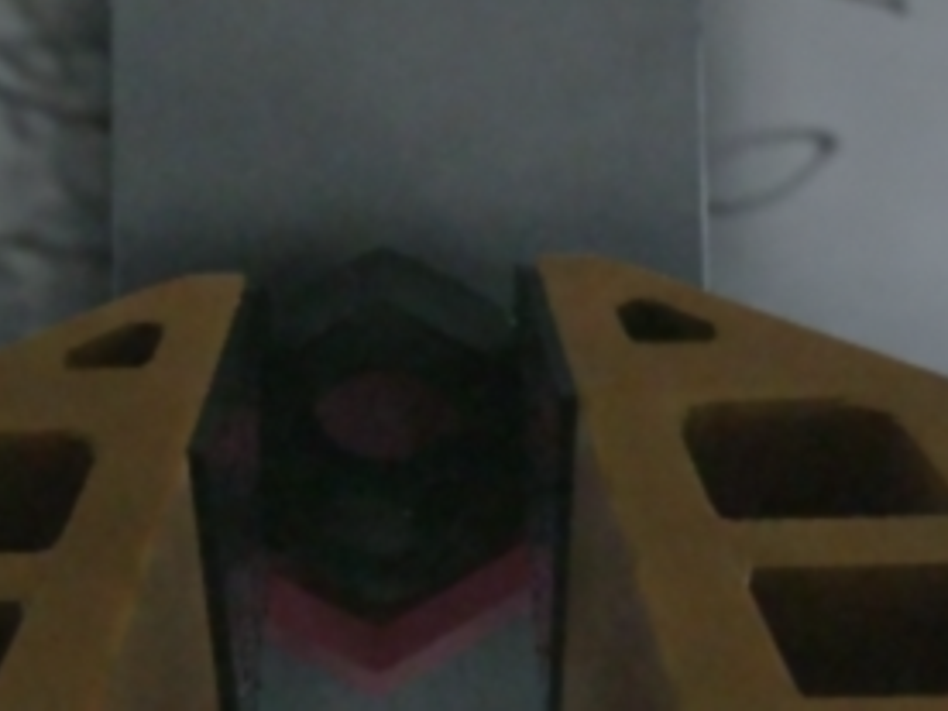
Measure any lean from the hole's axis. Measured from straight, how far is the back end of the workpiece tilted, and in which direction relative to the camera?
7°, away from the camera
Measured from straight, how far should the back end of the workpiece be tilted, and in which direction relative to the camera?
7°, toward the camera
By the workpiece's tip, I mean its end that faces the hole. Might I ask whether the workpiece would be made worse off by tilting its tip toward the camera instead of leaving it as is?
Yes
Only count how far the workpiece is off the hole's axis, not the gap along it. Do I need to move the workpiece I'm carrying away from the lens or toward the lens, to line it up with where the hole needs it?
I need to move it away from the lens.
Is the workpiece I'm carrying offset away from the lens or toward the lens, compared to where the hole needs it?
It's offset toward the lens.
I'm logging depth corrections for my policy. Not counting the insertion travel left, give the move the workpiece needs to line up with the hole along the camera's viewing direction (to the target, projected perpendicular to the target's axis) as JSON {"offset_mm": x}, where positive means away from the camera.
{"offset_mm": 8.4}
